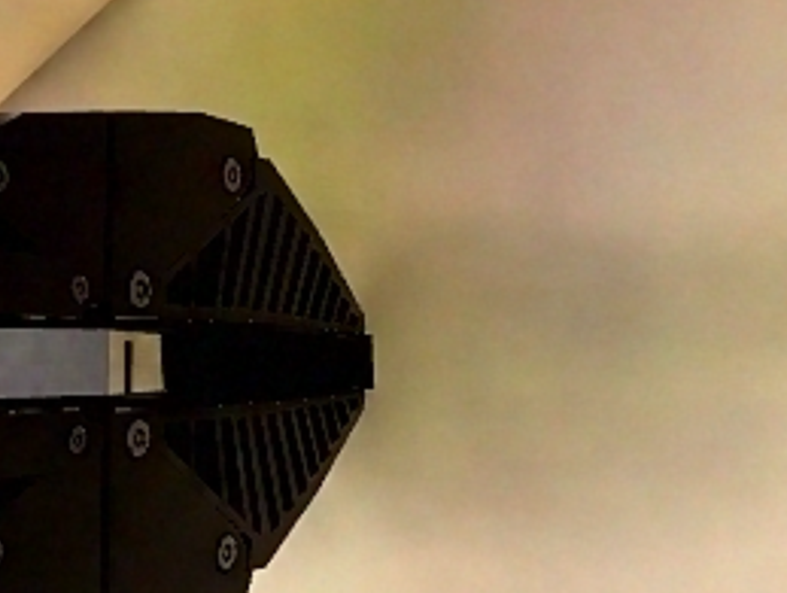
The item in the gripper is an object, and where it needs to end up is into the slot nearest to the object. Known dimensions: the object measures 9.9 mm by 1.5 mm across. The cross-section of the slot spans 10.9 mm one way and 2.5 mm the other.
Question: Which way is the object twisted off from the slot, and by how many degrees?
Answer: Counterclockwise, 11°
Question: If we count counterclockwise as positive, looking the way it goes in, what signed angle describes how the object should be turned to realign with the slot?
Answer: -11°
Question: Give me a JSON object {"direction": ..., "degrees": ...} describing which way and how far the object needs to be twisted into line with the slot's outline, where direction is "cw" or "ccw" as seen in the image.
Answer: {"direction": "cw", "degrees": 11}
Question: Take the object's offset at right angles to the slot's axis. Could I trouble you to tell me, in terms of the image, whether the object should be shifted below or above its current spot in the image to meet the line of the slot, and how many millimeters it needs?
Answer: Below, 3 mm
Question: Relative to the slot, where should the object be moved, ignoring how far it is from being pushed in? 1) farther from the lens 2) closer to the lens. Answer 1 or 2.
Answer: 2
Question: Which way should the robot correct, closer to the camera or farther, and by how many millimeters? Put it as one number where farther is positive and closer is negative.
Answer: -2 mm
